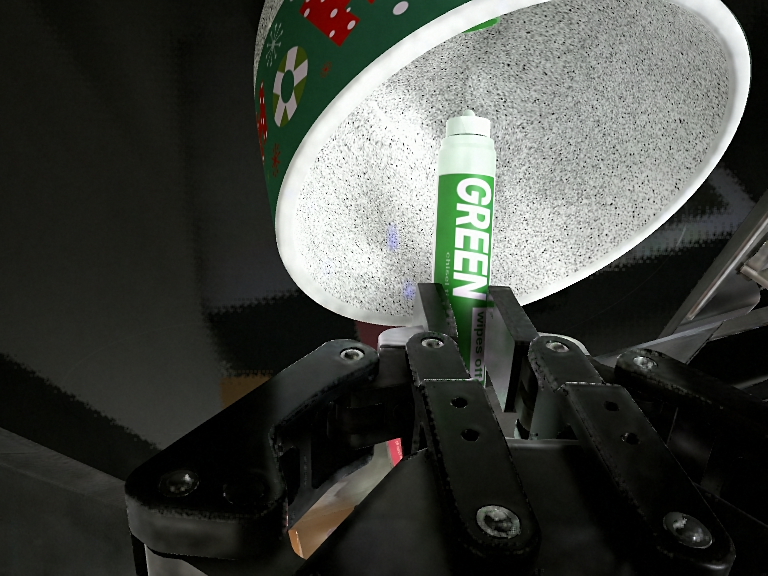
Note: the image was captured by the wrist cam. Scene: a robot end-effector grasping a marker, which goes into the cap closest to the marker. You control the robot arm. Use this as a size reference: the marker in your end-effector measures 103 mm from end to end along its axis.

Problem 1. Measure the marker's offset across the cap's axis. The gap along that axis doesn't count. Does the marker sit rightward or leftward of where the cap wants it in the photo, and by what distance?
Leftward, 4 mm
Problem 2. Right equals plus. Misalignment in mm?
-4 mm
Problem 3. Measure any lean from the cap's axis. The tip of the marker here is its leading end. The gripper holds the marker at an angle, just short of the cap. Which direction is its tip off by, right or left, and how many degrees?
Right, 9.9 degrees
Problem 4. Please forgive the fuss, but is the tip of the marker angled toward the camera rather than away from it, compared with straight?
No
